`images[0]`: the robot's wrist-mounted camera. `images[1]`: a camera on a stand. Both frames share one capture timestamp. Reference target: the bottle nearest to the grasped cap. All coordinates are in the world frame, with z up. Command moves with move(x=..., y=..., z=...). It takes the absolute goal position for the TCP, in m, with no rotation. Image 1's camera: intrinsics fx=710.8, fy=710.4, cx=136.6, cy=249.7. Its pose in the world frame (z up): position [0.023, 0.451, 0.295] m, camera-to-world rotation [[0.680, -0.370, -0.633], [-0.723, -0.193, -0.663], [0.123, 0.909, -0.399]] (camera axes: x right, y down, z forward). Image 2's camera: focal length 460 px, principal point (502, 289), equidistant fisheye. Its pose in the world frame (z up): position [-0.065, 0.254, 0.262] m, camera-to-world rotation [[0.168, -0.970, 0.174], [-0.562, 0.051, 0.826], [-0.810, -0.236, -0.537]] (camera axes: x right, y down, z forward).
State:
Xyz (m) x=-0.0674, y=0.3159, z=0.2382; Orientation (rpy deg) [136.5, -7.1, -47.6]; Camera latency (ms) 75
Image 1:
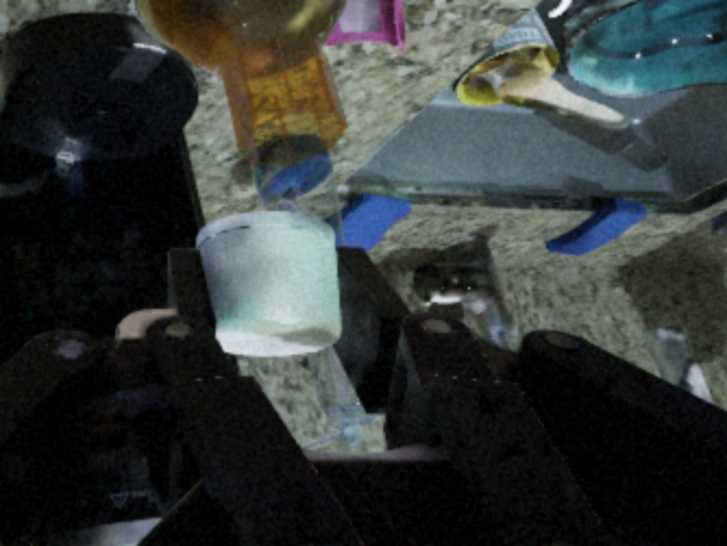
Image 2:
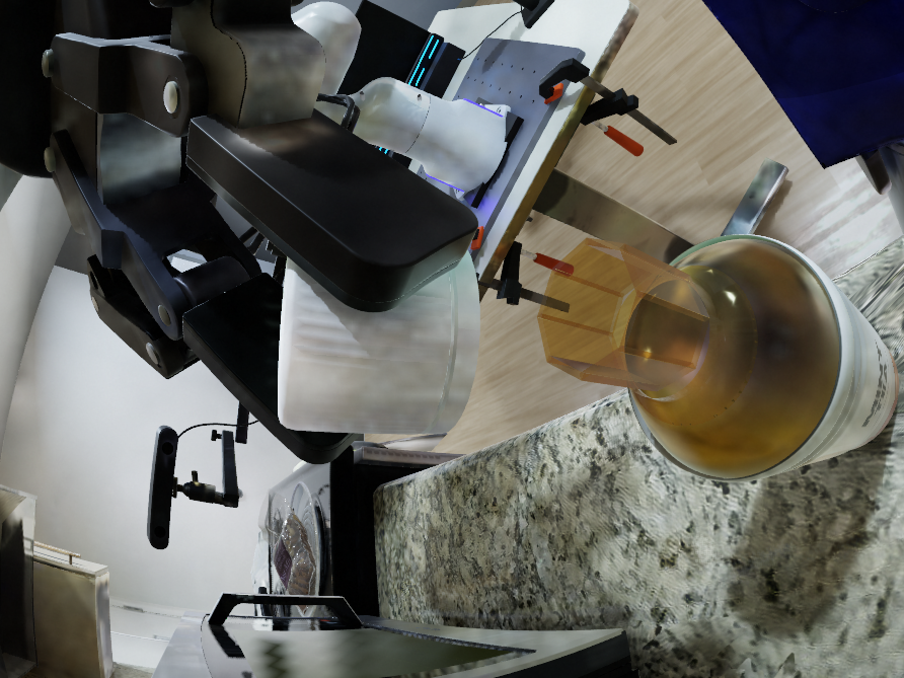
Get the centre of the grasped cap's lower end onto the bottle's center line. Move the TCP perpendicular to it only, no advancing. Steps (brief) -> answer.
Now at x=-0.0674, y=0.3159, z=0.2382
Move by x=0.0099, y=-0.0064, z=0.0000
x: -0.0674 + 0.0099 = -0.0575
y: 0.3159 - 0.0064 = 0.3095
z: 0.2382 + 0.0000 = 0.2382
So: move(x=-0.0575, y=0.3095, z=0.2382)
